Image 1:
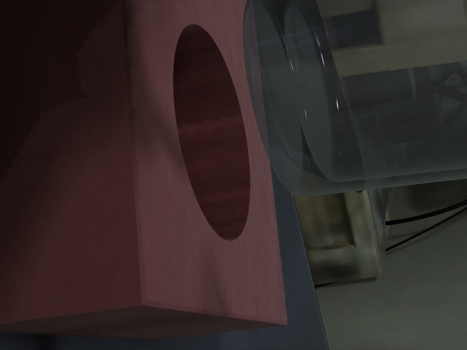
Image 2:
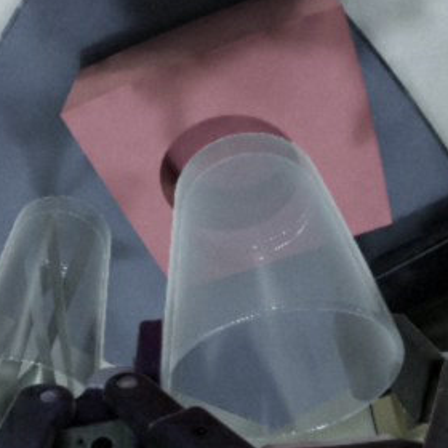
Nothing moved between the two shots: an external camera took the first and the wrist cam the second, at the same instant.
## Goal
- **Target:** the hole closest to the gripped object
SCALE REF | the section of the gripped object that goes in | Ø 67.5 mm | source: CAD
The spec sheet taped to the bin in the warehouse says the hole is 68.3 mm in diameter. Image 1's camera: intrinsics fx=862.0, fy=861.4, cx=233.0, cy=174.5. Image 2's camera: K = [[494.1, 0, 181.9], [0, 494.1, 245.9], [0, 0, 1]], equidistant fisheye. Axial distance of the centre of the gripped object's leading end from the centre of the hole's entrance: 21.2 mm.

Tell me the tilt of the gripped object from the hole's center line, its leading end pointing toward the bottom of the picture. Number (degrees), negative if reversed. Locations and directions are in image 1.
1

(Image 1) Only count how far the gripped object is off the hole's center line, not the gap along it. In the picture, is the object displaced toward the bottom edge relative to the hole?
No

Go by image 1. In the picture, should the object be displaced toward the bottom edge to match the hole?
Yes

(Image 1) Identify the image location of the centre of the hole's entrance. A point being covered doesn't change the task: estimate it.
[215, 132]

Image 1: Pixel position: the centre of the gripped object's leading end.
[275, 94]

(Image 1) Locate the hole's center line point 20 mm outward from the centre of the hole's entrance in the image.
[276, 120]

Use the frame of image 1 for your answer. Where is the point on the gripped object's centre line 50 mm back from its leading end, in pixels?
[441, 59]

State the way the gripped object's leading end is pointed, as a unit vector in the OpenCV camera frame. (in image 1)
[-0.94, 0.18, 0.29]

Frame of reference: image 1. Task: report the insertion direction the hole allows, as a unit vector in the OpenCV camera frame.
[-0.94, 0.16, 0.29]

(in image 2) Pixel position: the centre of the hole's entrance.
[230, 177]

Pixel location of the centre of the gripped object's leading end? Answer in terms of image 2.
[247, 194]

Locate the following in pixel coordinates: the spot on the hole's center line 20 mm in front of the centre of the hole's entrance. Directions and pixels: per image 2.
[234, 202]

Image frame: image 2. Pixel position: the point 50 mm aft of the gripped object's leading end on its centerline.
[264, 274]

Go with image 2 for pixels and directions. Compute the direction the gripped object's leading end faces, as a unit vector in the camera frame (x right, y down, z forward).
[-0.02, -0.67, 0.74]

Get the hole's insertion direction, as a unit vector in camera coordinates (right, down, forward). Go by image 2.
[-0.01, -0.68, 0.73]

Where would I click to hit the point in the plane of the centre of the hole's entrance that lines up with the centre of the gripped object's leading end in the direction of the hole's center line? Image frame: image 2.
[242, 167]

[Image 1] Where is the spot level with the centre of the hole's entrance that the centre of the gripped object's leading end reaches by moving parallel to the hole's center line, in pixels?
[210, 107]

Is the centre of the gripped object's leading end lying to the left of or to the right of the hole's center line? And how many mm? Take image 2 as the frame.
Right, 6.4 mm

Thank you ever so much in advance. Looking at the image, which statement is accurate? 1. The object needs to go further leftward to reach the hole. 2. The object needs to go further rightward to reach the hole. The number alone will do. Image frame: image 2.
1
